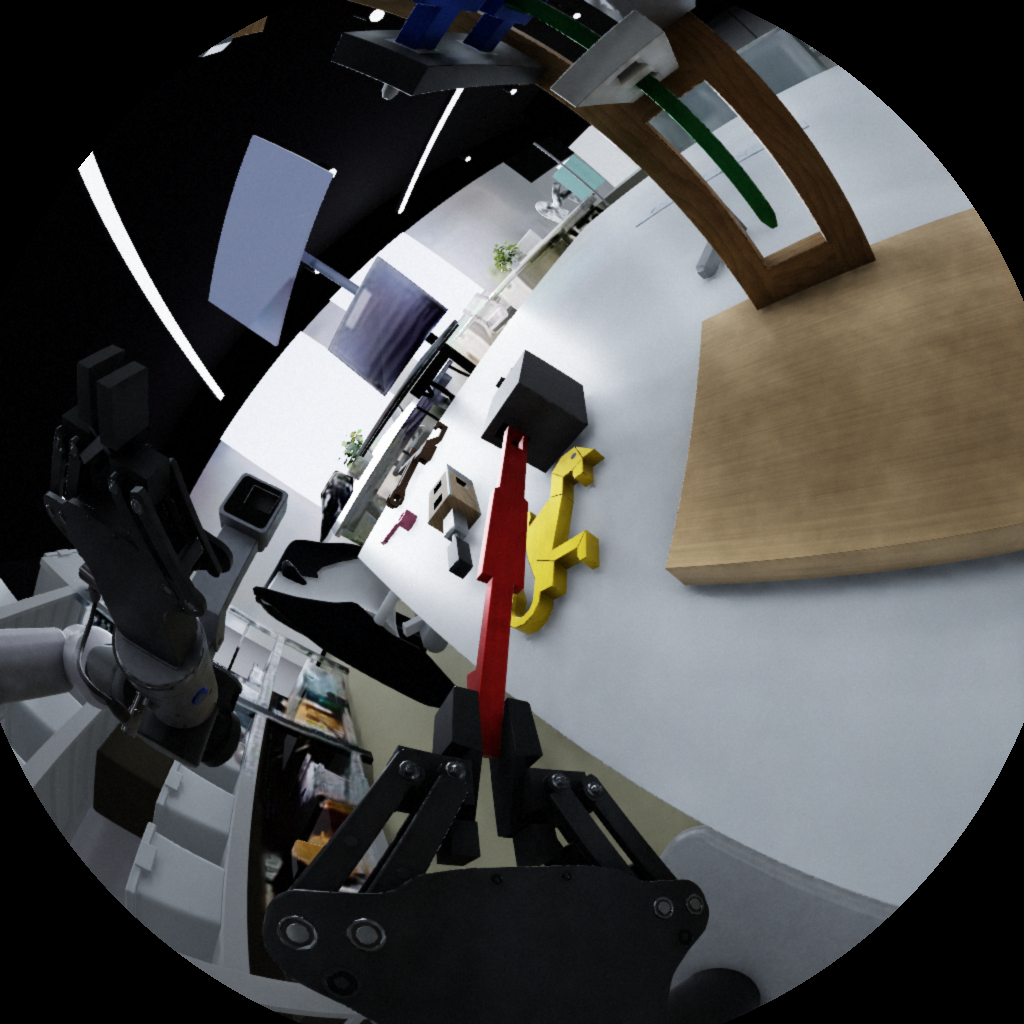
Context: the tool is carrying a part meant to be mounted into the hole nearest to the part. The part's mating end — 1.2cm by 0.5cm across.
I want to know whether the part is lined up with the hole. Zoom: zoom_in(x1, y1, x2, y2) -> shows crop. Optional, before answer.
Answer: zoom_in(460, 370, 580, 490)
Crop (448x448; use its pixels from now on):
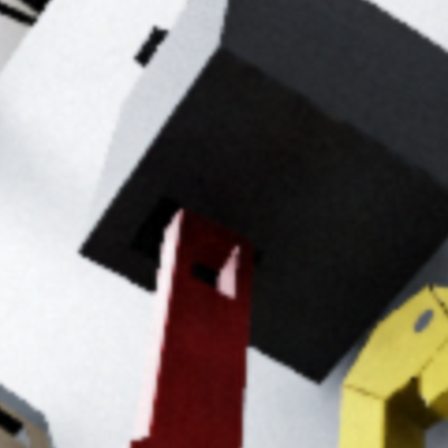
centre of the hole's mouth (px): (196, 249)
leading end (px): (211, 225)
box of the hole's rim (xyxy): [127, 195, 265, 301]
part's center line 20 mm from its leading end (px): (203, 300)
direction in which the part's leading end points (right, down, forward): [0.06, -0.67, 0.74]
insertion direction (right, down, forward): [0.10, -0.69, 0.72]
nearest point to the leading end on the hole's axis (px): (194, 256)
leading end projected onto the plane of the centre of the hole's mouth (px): (212, 218)

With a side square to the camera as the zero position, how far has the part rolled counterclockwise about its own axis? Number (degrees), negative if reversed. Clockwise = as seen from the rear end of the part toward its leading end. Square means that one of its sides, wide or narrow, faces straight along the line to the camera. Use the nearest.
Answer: -23.1

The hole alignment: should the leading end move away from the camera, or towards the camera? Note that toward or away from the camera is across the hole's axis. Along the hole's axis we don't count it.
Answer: away

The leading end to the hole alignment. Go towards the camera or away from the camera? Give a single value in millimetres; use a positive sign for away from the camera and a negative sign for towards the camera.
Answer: 5.9

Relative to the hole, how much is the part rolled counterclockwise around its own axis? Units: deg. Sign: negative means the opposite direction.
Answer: 3.0

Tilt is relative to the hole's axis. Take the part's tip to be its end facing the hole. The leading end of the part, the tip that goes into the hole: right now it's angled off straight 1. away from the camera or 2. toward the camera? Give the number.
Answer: 1

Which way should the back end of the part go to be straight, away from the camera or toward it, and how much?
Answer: Away from the camera, 1.7 degrees.
